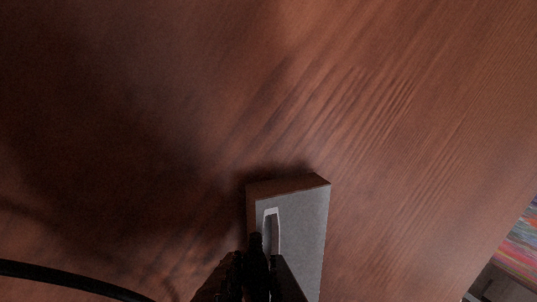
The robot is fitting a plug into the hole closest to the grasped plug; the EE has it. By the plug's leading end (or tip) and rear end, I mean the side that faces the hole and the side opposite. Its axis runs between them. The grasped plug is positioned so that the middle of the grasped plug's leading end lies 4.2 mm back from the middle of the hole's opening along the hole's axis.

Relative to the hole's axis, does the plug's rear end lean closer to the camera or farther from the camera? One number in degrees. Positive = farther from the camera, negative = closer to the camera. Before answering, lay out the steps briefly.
If it were straight, the plug would be seen about 50° from end-on
It's seen about 41° from end-on
Its rear end leans 50 - 41 = 9° closer to the camera, so its leading end points farther from the camera
Answer: -9

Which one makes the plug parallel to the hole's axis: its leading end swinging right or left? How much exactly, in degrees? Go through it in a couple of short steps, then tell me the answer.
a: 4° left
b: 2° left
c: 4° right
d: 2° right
Leading end at (250, 270)
10 mm back along its center line: (257, 286)
If it were straight, that would be at (256, 289)
The difference has a component of 1.7 px right
At about 2.52 px/mm, that's 1.7 / 2.52 = 0.7 mm
Its rear end leans asin(0.7 / 10) = 4° that way, so its leading end points left
Answer: c

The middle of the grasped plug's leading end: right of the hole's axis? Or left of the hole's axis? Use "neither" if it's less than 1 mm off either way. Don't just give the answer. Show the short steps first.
Leading end at (250, 270), hole at (270, 251)
Gap along the axis ≈ 4.2 mm
Pushed straight in, it lands at (247, 263)
Its miss has a component of 26.3 px left
Scale that way ≈ 2.1 px/mm
Offset = 26.3 / 2.1 = 12.5 mm
Answer: Left

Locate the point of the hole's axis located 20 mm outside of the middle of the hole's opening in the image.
(289, 287)

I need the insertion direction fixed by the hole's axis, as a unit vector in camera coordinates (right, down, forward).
[-0.37, -0.28, 0.88]

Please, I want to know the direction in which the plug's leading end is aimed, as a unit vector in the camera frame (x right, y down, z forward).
[-0.38, -0.11, 0.92]
